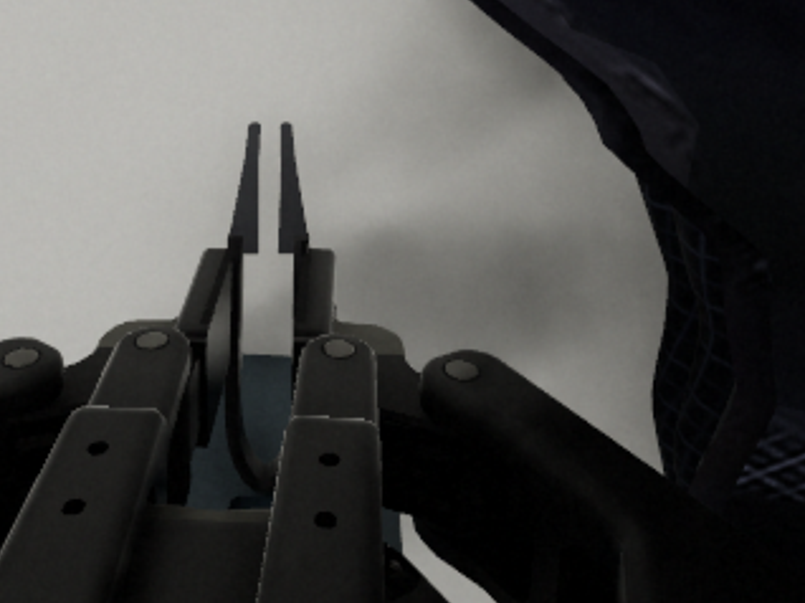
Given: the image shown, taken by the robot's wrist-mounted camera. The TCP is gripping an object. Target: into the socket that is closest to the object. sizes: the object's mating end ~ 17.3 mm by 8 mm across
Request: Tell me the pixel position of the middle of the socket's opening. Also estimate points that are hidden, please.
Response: (279, 524)
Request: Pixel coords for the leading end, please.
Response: (264, 484)
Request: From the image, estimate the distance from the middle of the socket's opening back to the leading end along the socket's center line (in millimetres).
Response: 3 mm
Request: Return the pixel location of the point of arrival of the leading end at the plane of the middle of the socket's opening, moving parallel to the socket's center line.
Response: (264, 494)
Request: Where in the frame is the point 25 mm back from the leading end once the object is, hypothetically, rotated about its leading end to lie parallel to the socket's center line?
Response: (266, 383)
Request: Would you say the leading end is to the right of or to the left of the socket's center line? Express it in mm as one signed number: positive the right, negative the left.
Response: -3
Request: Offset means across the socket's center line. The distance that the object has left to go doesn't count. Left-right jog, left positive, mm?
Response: -3 mm
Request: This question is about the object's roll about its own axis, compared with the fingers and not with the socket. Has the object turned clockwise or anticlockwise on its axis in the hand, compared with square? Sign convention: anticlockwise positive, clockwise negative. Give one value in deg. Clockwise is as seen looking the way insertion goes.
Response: 0.8
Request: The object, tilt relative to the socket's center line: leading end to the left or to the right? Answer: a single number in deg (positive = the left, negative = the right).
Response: -0.4
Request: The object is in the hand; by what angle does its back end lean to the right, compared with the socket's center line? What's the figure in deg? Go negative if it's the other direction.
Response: -0.4
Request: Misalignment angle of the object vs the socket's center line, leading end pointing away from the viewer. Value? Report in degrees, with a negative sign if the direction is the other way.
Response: -14.1
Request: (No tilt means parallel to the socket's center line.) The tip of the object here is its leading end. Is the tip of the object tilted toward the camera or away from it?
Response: toward
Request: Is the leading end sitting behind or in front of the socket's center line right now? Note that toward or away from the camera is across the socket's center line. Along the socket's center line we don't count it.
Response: Behind
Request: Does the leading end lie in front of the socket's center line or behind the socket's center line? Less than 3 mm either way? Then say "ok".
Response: Behind
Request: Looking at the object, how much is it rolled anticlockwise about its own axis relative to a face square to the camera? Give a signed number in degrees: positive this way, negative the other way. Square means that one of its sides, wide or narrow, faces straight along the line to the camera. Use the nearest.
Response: -4.0
